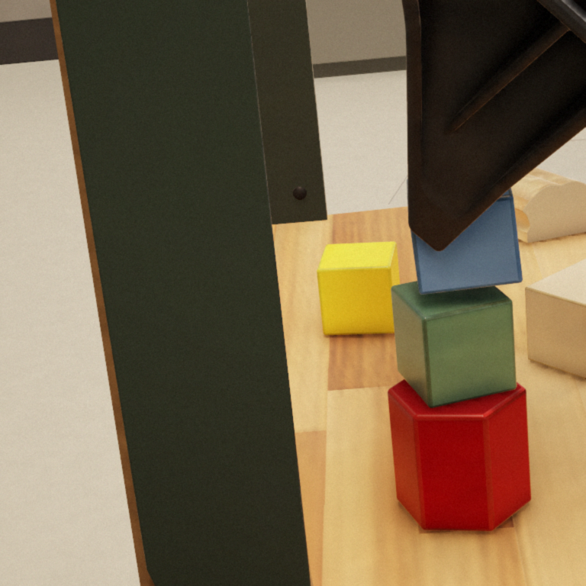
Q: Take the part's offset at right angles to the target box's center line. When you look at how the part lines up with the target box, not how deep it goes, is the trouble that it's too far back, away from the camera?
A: Yes

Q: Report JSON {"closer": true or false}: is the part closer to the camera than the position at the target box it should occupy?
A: {"closer": false}

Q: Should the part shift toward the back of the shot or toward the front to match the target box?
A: Toward the front

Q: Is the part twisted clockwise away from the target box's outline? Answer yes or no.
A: Yes

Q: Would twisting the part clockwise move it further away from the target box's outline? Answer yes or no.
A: Yes

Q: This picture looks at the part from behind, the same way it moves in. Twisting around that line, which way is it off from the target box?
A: Clockwise.

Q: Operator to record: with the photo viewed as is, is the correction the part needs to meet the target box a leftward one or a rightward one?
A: Leftward

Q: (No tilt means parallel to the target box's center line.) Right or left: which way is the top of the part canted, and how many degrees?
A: Left, 3 degrees

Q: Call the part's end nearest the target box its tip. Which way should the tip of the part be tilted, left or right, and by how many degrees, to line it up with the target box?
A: Left, 3 degrees
